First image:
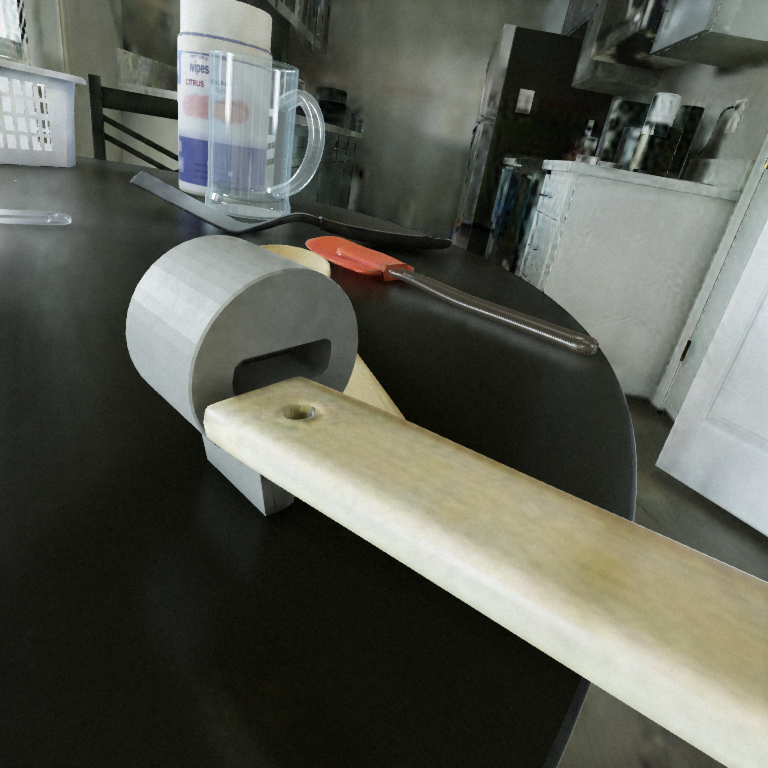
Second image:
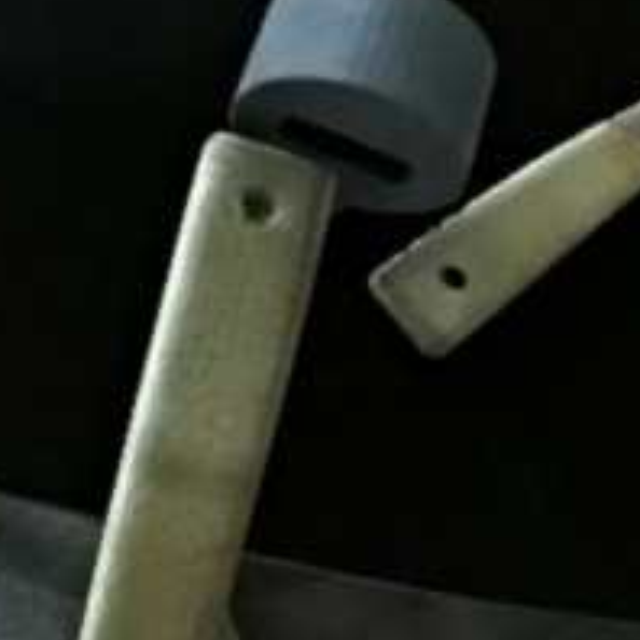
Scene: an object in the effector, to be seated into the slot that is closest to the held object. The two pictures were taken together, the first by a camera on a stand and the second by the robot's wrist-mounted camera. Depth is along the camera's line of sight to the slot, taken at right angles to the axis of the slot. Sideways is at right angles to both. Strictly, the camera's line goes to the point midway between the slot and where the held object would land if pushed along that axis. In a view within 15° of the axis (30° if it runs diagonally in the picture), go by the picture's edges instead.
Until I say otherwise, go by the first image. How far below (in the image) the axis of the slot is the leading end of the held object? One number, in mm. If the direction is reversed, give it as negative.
10
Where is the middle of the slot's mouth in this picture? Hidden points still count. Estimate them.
(285, 367)
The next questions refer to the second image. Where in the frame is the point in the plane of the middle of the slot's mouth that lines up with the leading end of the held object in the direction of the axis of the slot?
(281, 129)
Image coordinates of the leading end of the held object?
(272, 153)
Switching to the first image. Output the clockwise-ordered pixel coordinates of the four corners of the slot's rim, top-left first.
(231, 361), (332, 336), (329, 372), (232, 402)
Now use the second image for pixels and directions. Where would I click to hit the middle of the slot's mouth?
(346, 150)
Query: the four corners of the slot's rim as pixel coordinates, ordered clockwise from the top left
(285, 112), (421, 169), (403, 188), (273, 134)
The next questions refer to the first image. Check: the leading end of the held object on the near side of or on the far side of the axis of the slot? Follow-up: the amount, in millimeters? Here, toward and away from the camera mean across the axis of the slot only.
8 mm to the near side
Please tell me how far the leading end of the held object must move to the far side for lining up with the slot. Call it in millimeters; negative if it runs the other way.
8
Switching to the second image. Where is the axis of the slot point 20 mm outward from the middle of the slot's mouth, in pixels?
(321, 226)
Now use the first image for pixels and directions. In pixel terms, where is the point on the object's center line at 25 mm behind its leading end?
(332, 447)
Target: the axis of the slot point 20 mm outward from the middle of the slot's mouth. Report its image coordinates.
(340, 403)
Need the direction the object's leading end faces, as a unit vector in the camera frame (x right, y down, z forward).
[-0.74, -0.31, 0.59]
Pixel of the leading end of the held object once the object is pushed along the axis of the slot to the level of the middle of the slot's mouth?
(235, 389)
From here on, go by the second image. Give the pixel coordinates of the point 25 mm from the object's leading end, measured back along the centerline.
(246, 251)
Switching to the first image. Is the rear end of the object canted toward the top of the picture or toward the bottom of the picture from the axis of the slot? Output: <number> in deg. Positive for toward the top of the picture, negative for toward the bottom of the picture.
6
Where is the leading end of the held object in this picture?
(252, 402)
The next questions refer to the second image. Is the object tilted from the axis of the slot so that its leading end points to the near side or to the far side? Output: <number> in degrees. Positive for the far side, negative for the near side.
5
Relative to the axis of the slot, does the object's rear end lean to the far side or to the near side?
Near side
